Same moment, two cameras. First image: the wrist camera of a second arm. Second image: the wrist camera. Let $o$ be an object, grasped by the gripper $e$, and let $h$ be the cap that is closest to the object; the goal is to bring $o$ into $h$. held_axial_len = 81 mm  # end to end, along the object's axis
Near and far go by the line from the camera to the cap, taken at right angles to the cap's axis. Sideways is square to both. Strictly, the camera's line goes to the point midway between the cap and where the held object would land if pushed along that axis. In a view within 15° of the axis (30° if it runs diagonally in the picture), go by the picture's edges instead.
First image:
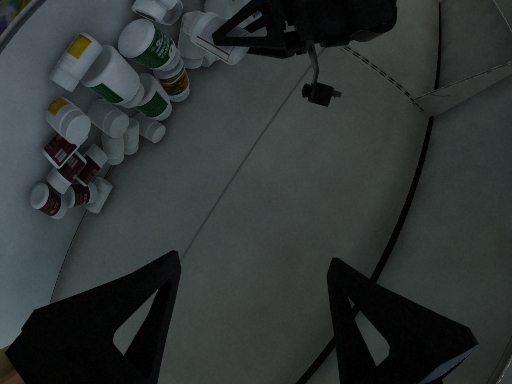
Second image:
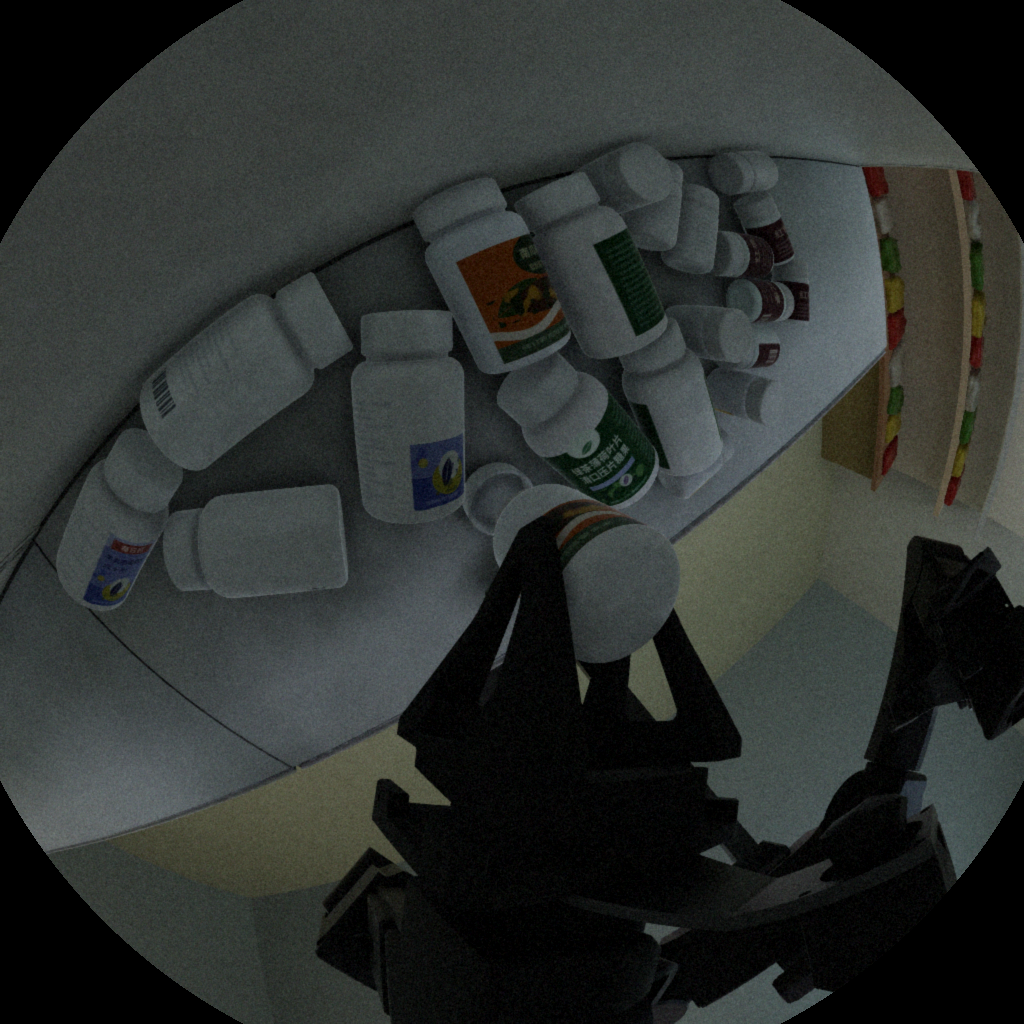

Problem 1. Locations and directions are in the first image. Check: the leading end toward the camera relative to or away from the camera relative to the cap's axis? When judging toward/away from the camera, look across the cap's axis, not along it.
Away

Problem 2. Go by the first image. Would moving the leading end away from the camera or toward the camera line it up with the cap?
Toward

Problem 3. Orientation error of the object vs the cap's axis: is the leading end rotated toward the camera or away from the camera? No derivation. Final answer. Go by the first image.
Toward

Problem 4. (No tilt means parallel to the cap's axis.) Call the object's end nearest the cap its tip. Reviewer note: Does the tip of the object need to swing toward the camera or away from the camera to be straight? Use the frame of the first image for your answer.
The tip needs to swing 6° away from the camera.

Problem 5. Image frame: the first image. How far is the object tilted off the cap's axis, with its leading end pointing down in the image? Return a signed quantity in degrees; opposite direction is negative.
-7
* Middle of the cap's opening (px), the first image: [172, 12]
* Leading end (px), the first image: [191, 21]
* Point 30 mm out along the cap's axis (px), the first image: [189, 17]
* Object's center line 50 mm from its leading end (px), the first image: [222, 38]
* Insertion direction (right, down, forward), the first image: [-0.84, -0.54, -0.01]
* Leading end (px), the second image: [528, 523]
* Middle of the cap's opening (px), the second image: [503, 504]
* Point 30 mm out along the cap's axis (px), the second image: [525, 528]
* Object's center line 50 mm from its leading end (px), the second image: [579, 565]
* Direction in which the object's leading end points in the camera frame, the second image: [-0.33, -0.27, 0.90]
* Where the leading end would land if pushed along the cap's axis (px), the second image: [502, 496]
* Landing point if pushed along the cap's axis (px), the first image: [172, 15]
